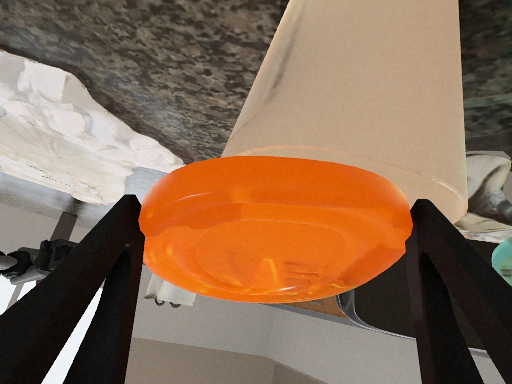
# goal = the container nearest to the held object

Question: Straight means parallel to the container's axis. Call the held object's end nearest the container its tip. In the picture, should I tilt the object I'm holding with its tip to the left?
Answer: No
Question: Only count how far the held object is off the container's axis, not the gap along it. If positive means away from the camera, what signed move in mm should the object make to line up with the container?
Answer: -4.1 mm
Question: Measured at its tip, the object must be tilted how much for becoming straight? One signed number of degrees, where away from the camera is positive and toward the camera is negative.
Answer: -11°
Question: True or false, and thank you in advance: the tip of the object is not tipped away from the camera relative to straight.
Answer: False
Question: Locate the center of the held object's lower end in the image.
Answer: (262,246)
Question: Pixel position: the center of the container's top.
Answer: (313,212)
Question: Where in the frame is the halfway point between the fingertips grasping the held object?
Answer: (273,206)
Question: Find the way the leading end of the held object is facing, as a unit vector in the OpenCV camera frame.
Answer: [0.04, -0.86, 0.50]
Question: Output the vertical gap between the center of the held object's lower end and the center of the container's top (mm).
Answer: 18.2 mm
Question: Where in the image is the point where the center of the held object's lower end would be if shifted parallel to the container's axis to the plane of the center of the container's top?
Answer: (271,206)
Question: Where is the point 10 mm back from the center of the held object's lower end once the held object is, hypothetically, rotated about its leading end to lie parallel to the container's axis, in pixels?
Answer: (257,269)
